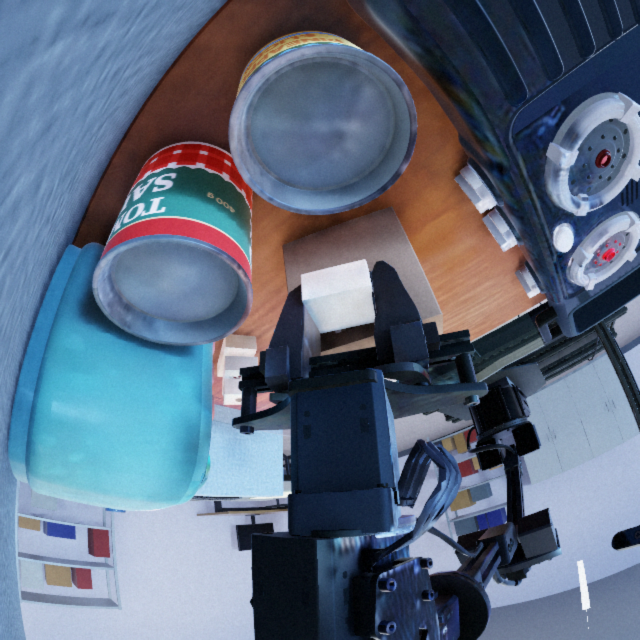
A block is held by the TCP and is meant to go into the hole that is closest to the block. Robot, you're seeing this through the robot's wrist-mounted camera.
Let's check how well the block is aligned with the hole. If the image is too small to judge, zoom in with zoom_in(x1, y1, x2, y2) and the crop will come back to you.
zoom_in(280, 250, 420, 390)
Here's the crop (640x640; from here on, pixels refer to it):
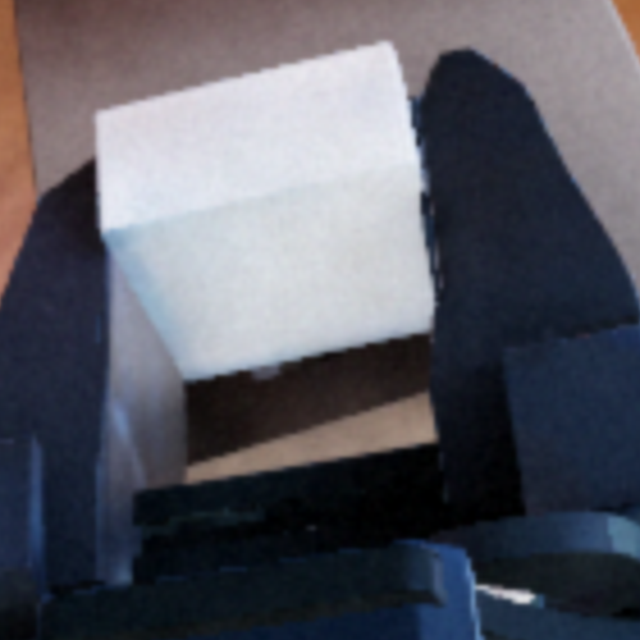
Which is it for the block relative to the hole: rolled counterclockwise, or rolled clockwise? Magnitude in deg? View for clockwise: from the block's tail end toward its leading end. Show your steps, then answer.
Across its leading end, its midline runs from (180, 325) to (447, 267)
Matched to the hole, that would run from (181, 334) to (445, 257)
So it's rolled about 5° clockwise
Answer: Clockwise, 5 degrees
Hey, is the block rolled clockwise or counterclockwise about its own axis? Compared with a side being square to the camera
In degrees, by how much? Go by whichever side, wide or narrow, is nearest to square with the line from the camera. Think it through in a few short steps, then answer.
Across its leading end, its midline runs from (180, 325) to (447, 267)
Square to the camera, that would run from (184, 347) to (440, 245)
So it's rolled about 11° clockwise
Answer: Clockwise, 11 degrees
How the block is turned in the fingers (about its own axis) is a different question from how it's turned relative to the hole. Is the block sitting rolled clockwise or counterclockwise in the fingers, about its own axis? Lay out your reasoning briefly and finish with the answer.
Across its leading end, its midline runs from (180, 325) to (447, 267)
Square in the fingers, that would run from (179, 321) to (448, 270)
So it's rolled about 2° counterclockwise
Answer: Counterclockwise
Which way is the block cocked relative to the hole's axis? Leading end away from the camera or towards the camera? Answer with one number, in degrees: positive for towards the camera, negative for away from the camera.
0
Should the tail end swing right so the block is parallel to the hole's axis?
No
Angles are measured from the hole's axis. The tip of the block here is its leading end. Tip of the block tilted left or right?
Left
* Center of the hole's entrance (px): (374, 278)
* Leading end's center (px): (312, 296)
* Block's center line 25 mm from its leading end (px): (258, 161)
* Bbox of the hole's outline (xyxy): [229, 178, 528, 382]
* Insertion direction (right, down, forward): [0.33, 0.49, 0.81]
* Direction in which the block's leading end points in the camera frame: [0.28, 0.52, 0.81]
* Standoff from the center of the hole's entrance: 2.1 mm
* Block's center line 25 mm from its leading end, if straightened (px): (245, 167)
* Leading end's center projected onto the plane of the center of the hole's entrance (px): (317, 306)
